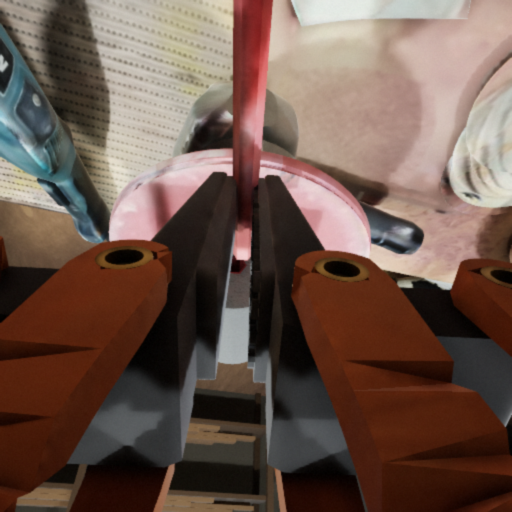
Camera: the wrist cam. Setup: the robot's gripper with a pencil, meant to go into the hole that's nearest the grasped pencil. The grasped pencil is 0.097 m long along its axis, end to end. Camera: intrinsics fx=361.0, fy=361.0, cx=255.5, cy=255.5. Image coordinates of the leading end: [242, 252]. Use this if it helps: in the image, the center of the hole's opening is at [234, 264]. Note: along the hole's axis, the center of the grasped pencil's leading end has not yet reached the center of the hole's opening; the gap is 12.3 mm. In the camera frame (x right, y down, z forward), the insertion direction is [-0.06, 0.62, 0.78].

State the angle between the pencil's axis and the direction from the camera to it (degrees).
38.3 deg
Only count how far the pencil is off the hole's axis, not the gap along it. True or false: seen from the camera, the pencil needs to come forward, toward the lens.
False
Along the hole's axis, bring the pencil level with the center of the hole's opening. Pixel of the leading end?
[241, 272]
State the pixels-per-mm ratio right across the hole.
2.5
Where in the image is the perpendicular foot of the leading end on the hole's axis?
[234, 244]
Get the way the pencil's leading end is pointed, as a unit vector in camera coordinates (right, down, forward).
[-0.05, 0.61, 0.79]
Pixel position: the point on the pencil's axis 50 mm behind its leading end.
[247, 130]
